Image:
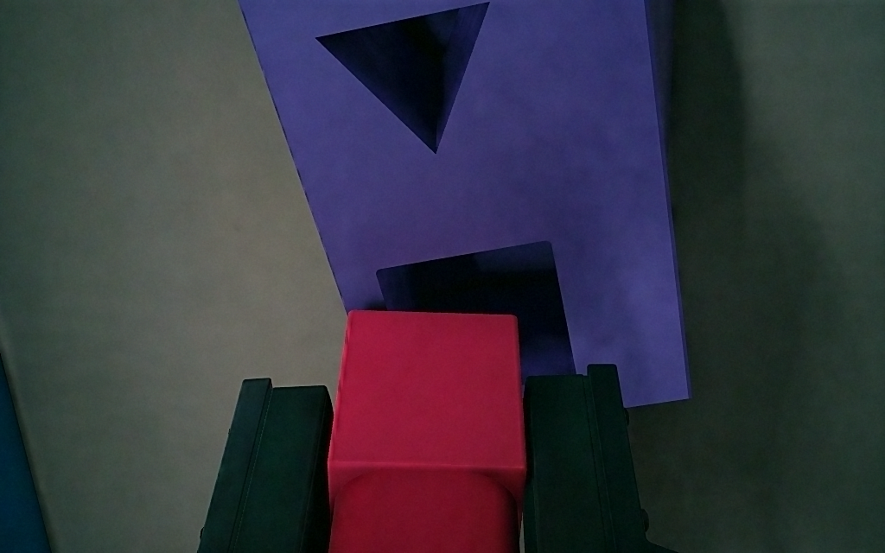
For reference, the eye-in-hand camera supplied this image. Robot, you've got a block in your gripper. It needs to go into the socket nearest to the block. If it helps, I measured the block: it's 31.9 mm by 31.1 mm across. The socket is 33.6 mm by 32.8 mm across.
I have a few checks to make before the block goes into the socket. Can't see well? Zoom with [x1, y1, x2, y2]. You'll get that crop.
[230, 83, 700, 553]
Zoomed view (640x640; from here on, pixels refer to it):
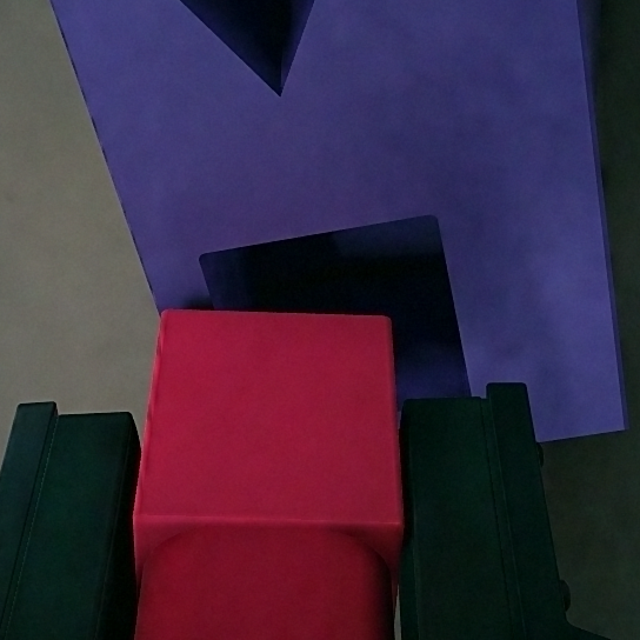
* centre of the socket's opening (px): (339, 330)
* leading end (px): (274, 400)
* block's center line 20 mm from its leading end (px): (270, 502)
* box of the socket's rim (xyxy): [197, 213, 472, 433]
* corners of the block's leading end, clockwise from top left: (161, 307), (391, 314), (377, 485), (166, 478)
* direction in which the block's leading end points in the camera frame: [0.02, -0.58, 0.81]
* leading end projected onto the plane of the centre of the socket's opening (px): (275, 375)
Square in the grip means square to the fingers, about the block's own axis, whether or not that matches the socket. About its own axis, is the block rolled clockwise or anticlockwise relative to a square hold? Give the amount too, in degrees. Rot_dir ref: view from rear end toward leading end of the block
clockwise, 5°
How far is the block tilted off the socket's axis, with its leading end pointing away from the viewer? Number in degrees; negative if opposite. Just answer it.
0
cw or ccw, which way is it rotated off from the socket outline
cw
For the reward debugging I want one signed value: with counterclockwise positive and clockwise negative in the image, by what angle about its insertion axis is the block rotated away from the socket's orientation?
-14°
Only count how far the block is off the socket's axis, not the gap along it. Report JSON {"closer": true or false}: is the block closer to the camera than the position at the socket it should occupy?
{"closer": false}
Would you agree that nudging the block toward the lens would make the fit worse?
No
